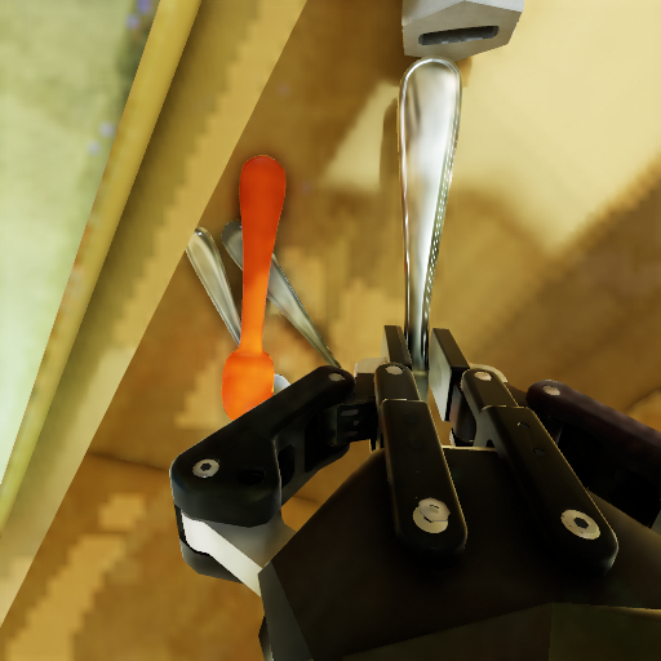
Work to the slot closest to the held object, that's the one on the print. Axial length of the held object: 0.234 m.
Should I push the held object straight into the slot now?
No. Shift the held object 8 mm right and 7 mm to the near side. Then slide it straight in.
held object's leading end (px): [432, 58]
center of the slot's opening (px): [457, 35]
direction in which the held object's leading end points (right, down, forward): [0.01, -0.98, -0.22]
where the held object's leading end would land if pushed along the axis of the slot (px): [432, 48]
